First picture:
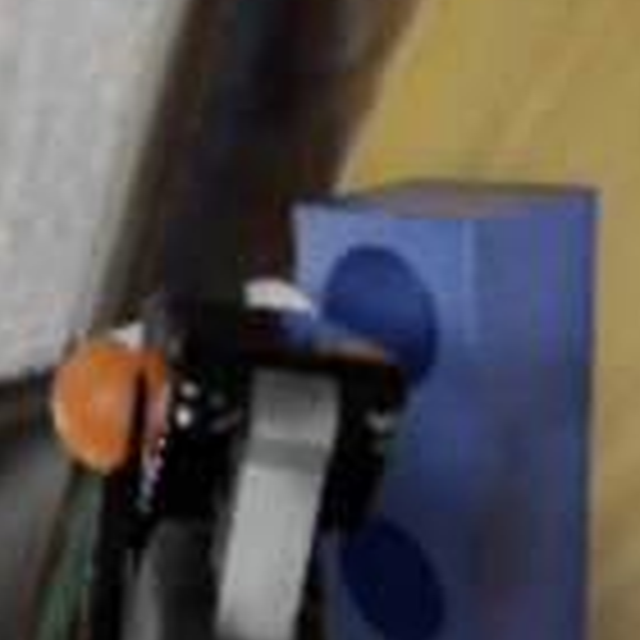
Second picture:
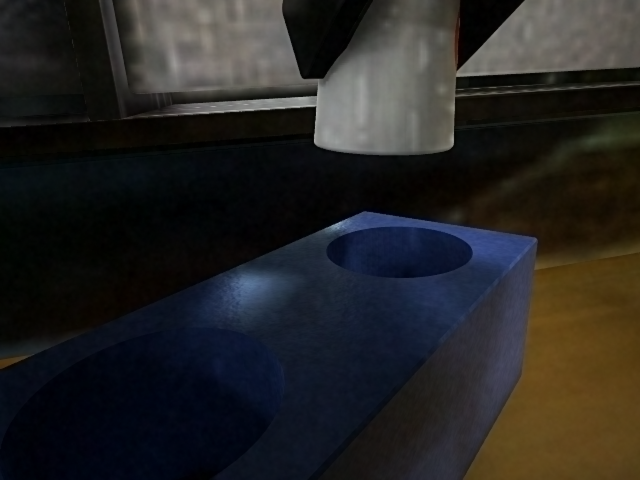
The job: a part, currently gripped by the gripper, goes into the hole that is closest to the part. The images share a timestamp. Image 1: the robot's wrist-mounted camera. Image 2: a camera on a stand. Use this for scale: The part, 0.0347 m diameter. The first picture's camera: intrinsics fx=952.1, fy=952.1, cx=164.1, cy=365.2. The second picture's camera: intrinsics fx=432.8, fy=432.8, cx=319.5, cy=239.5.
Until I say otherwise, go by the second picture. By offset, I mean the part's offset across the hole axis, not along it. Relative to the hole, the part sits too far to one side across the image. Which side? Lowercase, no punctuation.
left
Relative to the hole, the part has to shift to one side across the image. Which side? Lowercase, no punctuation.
right
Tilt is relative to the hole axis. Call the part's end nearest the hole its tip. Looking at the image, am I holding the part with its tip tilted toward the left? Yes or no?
Yes
